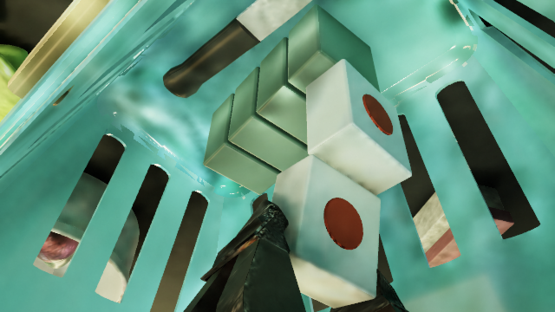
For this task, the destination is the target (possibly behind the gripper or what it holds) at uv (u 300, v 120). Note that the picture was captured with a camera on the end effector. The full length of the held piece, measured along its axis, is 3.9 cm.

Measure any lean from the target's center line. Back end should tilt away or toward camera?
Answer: toward
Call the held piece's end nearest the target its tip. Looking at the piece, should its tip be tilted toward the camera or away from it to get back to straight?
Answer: away
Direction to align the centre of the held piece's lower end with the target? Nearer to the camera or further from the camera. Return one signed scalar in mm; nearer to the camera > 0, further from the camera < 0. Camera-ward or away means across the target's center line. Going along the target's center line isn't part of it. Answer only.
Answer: -0.1
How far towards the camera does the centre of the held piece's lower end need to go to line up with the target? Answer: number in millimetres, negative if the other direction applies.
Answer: -0.1
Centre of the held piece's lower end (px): (329, 186)
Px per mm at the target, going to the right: 2.3
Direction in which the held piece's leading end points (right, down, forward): [0.18, -0.78, 0.60]
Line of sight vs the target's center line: 40°
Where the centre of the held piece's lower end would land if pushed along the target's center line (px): (324, 119)
